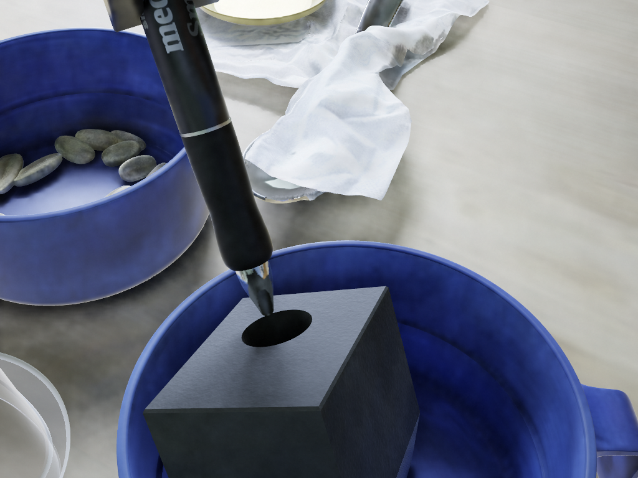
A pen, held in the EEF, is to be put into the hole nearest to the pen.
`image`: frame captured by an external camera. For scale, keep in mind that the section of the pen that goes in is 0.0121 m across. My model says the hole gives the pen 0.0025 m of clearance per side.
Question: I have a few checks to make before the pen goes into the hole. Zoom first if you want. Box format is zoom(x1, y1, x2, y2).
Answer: zoom(150, 140, 390, 380)
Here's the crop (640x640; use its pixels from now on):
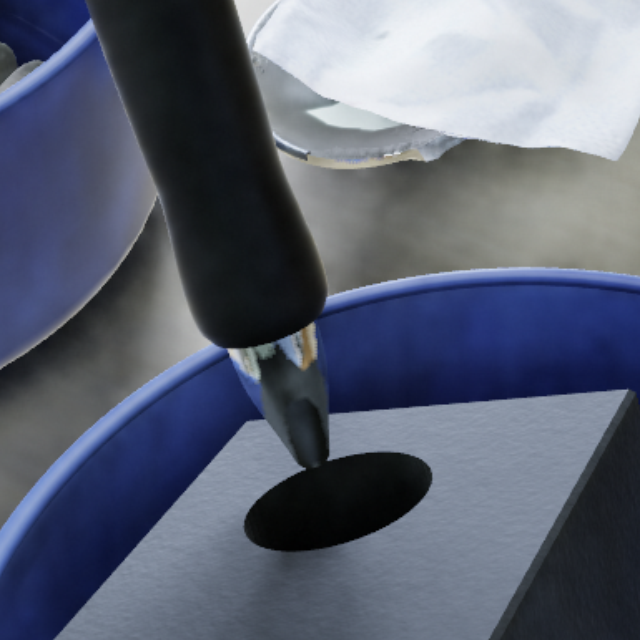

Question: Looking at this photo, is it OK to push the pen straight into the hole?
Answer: No. Move the pen 4.1 mm toward the camera. Then push it straight in.

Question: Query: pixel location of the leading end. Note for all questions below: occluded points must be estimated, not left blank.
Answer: (314, 461)

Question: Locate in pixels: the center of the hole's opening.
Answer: (337, 499)

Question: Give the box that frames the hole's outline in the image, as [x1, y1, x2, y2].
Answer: [244, 451, 432, 551]

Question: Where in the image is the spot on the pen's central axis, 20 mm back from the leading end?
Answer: (246, 259)

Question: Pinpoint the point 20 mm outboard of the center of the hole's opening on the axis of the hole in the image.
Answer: (272, 293)

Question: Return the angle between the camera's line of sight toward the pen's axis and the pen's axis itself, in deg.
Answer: 65

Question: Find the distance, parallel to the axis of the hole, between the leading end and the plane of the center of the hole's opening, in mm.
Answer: 2.3 mm

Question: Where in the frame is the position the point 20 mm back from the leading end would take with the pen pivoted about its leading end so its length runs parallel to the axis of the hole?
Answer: (249, 257)

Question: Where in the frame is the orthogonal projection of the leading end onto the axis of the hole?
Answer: (330, 476)

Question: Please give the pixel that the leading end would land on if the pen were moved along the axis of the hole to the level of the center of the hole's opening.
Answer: (321, 484)
